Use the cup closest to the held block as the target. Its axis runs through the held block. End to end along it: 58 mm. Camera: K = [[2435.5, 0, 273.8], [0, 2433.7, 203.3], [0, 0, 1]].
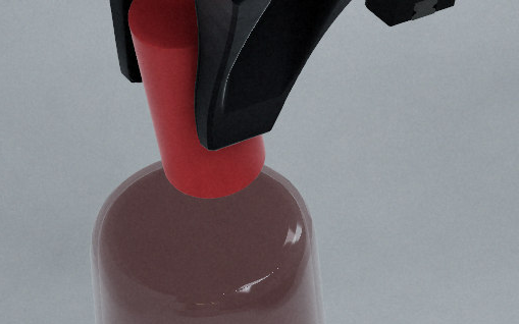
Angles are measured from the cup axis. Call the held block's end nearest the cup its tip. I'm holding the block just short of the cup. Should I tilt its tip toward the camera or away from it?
Toward the camera.
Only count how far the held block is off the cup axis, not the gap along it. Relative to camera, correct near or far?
Near
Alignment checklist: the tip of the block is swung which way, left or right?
right
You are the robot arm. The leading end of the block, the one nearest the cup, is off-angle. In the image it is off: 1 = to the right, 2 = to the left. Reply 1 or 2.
1
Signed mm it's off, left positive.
-4.8 mm
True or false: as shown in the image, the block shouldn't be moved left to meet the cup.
False
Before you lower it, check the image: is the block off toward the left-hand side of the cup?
No
